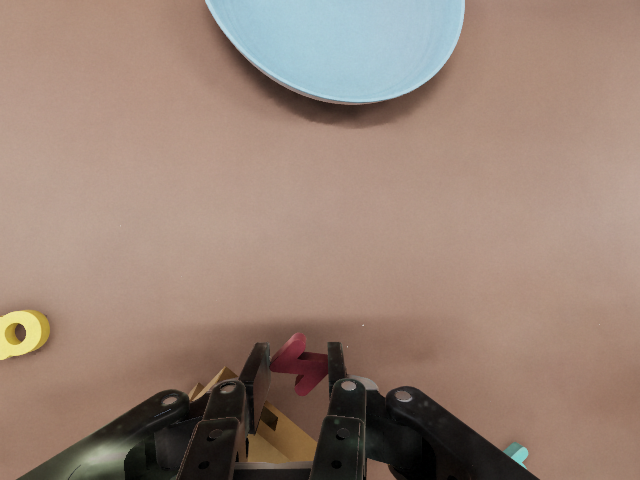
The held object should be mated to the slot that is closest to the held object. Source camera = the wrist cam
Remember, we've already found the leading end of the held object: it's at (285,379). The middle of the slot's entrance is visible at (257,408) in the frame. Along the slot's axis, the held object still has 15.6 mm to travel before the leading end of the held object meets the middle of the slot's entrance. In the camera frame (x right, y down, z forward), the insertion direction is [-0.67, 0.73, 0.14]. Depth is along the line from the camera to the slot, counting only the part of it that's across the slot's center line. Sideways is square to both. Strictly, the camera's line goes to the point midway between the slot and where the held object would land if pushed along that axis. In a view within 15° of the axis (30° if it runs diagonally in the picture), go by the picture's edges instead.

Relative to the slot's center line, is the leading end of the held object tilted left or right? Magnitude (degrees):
right, 1 deg
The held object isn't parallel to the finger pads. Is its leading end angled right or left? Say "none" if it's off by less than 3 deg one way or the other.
left
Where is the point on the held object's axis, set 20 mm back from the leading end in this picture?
(312,351)
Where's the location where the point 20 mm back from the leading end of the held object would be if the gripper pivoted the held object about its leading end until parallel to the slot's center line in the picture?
(312,352)
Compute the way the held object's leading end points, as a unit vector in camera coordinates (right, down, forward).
[-0.67, 0.73, 0.12]
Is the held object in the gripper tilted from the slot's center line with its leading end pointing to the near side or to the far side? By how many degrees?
near side, 1 deg
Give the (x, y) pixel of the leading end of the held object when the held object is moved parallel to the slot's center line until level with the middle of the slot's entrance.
(265,399)
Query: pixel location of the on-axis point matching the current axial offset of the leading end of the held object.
(278,386)
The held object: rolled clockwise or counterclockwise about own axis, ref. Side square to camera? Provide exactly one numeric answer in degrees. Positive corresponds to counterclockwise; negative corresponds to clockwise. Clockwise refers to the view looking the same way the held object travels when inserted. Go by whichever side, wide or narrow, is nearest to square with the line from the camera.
18
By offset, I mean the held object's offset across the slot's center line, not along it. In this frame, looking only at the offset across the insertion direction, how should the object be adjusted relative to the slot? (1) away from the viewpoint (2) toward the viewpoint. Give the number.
2
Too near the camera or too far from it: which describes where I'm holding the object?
Too far from it.
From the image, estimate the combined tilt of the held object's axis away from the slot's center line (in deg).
1 deg
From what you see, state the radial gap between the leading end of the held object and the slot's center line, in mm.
9.5 mm
